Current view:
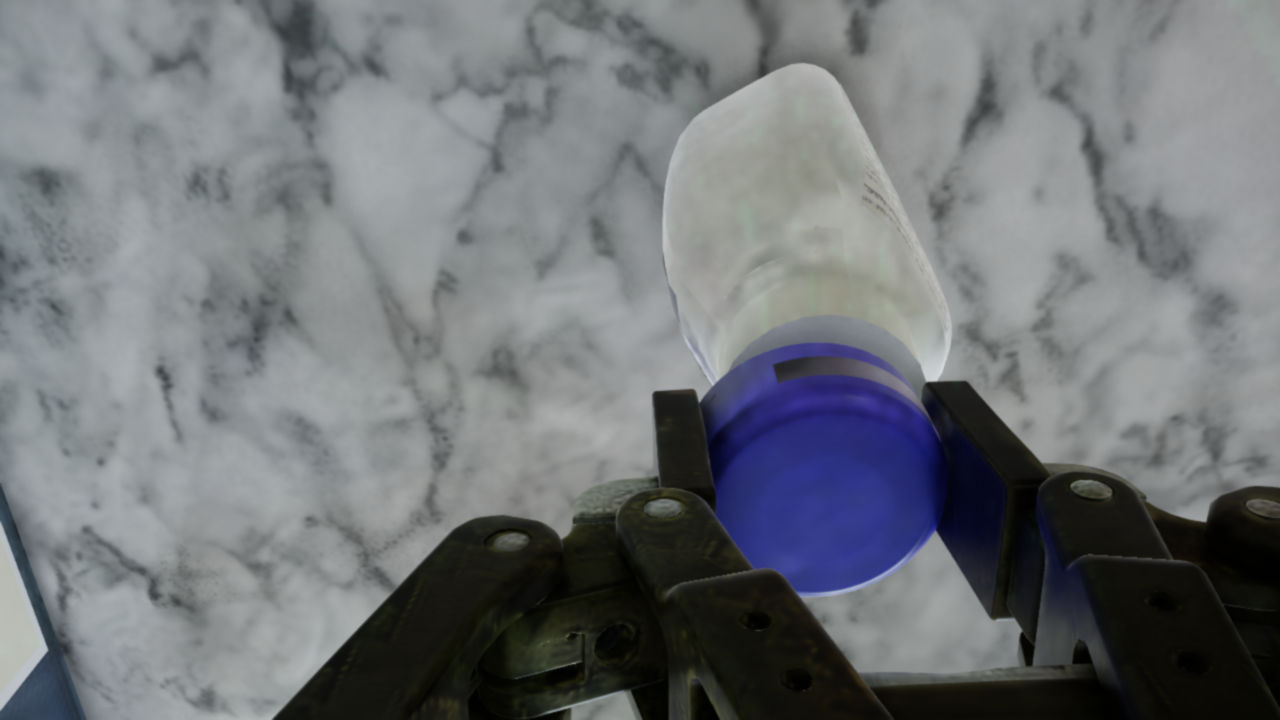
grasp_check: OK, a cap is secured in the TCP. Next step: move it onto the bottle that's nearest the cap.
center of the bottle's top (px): x=823, y=408
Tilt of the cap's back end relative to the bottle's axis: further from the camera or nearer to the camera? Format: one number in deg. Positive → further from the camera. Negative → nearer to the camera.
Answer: +3
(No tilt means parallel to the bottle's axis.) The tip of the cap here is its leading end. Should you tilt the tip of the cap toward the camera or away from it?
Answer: away
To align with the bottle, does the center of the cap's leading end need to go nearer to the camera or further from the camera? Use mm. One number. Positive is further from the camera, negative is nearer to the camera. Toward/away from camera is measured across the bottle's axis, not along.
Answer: -0.5
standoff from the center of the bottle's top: 10.3 mm
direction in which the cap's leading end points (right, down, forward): [-0.03, -0.47, 0.88]
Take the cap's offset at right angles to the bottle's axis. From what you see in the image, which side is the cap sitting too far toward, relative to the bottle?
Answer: The left
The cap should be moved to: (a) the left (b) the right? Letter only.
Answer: b
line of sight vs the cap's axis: 35°
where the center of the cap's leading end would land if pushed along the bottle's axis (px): x=800, y=413
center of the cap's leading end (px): x=804, y=444
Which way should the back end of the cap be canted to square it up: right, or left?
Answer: It should be canted left.
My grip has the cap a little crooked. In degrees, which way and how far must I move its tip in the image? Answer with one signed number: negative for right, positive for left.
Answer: -6°
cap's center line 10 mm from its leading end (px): x=814, y=478
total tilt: 6°
